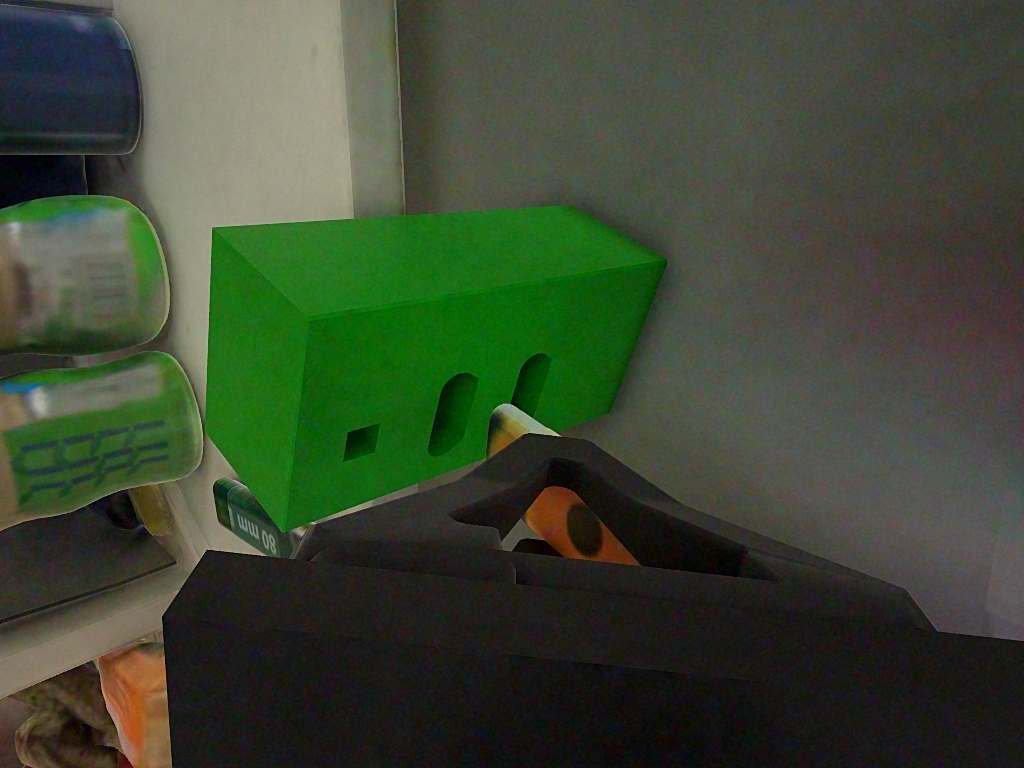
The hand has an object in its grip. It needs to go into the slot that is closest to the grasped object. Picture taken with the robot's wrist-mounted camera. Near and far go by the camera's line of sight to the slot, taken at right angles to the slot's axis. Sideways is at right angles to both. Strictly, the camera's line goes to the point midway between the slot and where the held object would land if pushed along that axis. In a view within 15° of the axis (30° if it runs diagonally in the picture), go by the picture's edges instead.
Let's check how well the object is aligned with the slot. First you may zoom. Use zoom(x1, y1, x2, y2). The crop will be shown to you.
zoom(390, 300, 670, 580)
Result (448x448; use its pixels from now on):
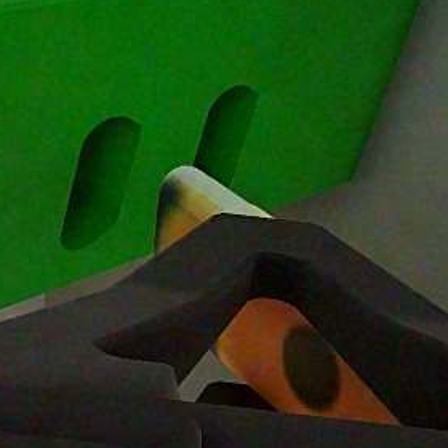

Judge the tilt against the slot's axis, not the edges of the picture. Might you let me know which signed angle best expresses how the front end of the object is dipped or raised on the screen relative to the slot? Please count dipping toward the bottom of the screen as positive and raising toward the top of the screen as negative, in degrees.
+3°

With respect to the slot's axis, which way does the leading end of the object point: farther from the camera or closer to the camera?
Farther

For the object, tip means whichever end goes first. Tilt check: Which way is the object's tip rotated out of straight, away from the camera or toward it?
The tip is rotated 16° away from the camera.

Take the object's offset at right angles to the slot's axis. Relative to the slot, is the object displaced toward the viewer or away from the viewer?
Away from the viewer

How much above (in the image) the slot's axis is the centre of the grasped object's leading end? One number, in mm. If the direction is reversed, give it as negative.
2.2

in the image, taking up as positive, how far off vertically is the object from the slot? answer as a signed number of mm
+2.2 mm

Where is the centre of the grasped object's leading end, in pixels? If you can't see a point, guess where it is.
(177, 232)

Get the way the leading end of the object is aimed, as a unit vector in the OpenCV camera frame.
[-0.56, -0.36, 0.75]

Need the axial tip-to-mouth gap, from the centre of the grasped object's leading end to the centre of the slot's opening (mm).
15.2 mm

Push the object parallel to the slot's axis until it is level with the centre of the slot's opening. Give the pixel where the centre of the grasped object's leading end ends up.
(112, 175)

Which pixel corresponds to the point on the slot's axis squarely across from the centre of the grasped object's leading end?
(165, 241)

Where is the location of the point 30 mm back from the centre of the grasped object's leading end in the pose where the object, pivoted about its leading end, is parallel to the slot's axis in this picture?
(324, 362)
